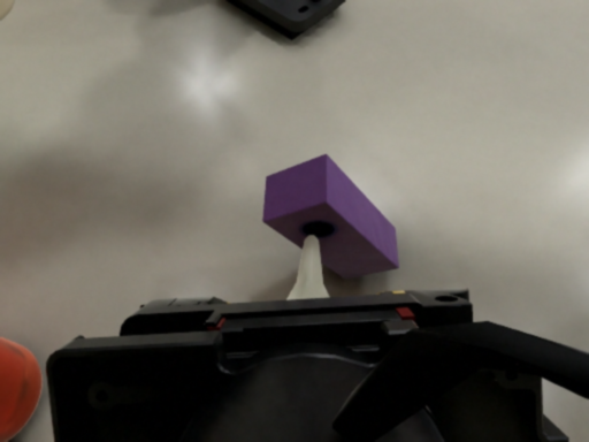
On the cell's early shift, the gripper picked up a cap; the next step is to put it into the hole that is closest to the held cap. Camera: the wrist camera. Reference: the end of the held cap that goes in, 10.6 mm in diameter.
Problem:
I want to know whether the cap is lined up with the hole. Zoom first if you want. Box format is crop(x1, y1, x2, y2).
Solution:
crop(250, 210, 370, 330)
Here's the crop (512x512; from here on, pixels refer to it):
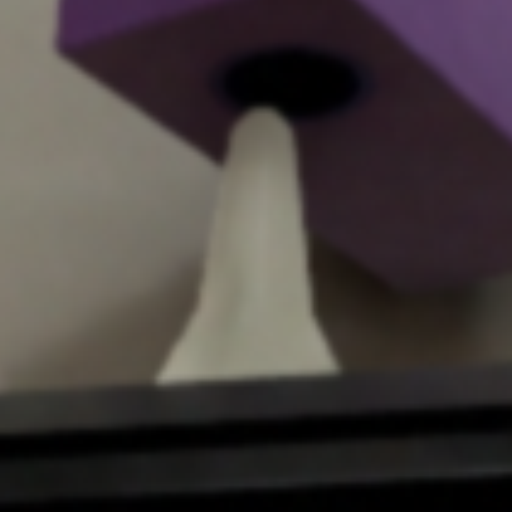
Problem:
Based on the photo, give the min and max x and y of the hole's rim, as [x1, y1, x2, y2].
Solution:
[222, 50, 359, 116]
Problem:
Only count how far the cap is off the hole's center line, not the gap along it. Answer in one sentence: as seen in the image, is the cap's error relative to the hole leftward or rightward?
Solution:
Its error is leftward.
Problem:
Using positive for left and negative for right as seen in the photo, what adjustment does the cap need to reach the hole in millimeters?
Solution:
-3 mm
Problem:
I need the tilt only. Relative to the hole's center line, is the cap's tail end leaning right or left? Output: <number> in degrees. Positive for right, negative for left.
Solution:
-1
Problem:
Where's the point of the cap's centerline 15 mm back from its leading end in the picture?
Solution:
x=258, y=245
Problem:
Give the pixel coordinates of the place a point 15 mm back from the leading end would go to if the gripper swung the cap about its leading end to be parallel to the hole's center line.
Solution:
x=261, y=239
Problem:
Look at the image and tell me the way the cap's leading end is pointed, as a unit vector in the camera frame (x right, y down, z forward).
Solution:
[0.05, -0.93, 0.37]
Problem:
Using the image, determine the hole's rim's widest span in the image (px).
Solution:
137 px
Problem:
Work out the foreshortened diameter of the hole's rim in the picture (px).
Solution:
65 px
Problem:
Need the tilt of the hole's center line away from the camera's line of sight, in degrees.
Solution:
62°
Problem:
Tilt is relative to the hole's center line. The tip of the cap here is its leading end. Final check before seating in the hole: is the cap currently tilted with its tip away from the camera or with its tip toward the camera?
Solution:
It is tilted with its tip 8° toward the camera.
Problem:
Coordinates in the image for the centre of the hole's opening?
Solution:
x=291, y=84
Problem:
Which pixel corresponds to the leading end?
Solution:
x=263, y=112
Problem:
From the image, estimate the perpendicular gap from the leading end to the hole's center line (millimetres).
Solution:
3 mm
